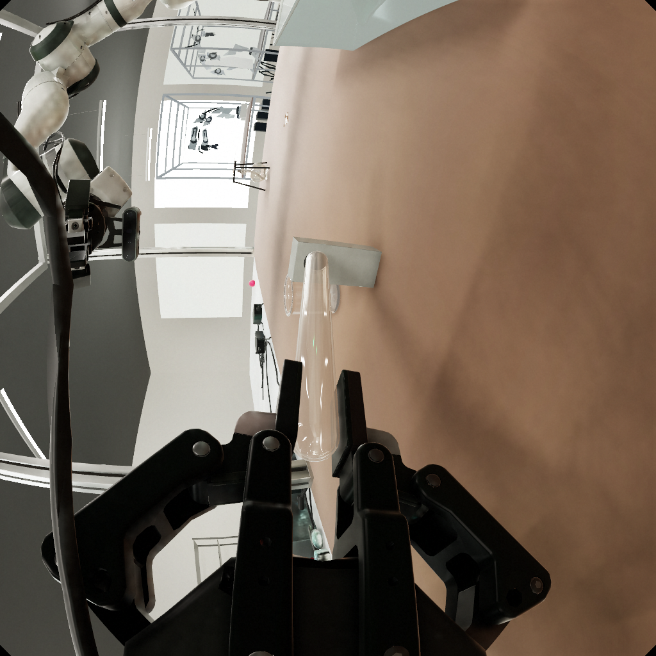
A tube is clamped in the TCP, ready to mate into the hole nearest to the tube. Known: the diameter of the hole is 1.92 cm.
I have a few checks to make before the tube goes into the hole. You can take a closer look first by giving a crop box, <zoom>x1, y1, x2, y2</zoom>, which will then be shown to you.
<zoom>270, 210, 370, 310</zoom>
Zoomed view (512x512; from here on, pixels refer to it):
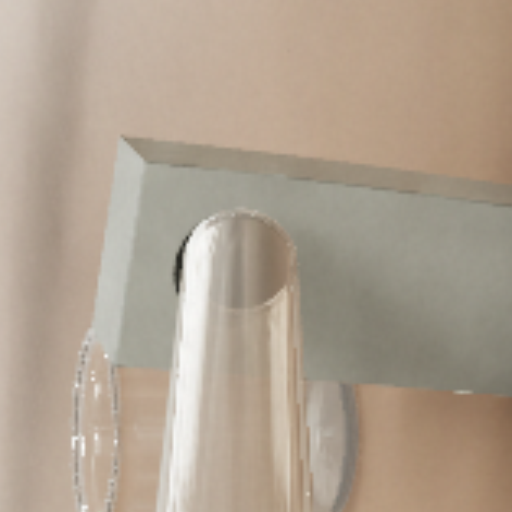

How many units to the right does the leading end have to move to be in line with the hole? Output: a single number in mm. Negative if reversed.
-1

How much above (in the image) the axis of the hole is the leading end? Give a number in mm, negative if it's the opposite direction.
2

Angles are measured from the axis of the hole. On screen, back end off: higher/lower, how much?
Lower, 4°

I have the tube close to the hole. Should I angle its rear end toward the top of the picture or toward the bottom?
Top

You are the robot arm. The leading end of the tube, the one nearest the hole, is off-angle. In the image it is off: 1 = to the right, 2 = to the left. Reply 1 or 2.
1

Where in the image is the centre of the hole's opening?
(232, 269)

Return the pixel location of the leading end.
(240, 262)

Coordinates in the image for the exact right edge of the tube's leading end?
(297, 262)

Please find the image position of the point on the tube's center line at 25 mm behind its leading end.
(238, 322)

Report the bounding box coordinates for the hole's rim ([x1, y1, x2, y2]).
[174, 212, 289, 326]

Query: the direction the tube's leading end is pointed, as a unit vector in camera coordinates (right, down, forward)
[-0.02, -0.54, 0.84]

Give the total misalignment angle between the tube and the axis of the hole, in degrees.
16
